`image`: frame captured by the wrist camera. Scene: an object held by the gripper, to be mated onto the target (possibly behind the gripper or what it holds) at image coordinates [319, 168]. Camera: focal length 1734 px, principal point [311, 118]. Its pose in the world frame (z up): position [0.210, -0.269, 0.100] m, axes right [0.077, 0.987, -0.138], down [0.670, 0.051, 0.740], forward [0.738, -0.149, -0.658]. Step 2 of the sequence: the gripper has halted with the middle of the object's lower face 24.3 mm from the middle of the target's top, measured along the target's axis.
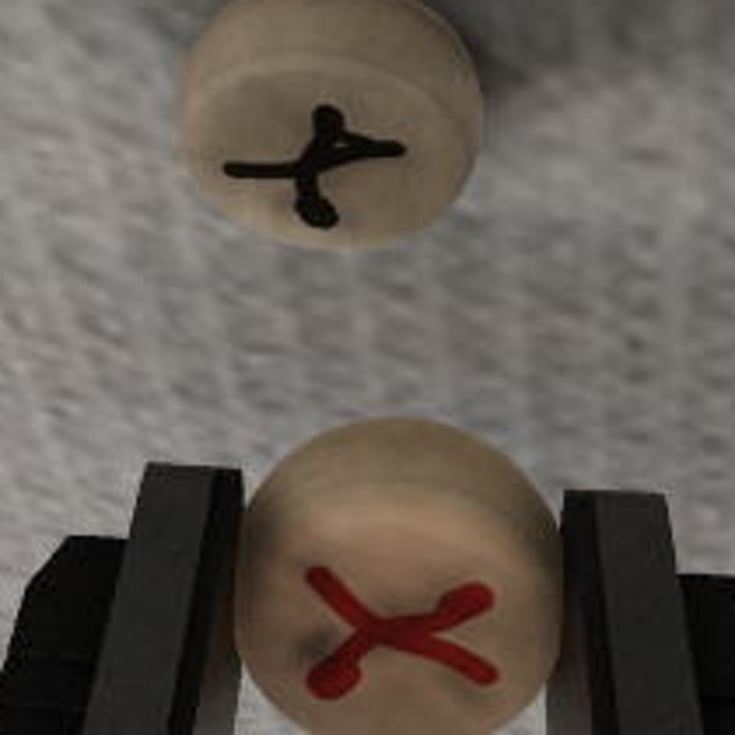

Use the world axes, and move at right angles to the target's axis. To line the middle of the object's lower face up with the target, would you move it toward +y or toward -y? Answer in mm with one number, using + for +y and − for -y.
-8.4
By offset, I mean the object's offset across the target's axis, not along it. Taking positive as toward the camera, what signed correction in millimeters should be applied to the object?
+13.8 mm
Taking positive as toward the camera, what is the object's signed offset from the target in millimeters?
-13.8 mm
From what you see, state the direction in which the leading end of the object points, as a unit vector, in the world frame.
[0.45, -0.09, -0.89]
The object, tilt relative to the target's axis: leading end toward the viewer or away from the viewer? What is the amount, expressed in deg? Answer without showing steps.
away, 27°
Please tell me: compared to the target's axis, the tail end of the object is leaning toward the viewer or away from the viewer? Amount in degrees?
toward, 27°
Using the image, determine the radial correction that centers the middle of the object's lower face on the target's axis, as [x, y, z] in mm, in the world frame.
[-15.1, -8.4, 0.0]
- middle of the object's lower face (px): [399, 542]
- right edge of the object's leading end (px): [552, 564]
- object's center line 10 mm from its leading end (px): [396, 624]
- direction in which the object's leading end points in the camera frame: [0.07, -0.36, 0.93]
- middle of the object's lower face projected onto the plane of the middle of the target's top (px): [428, 287]
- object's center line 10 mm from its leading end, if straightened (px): [385, 665]
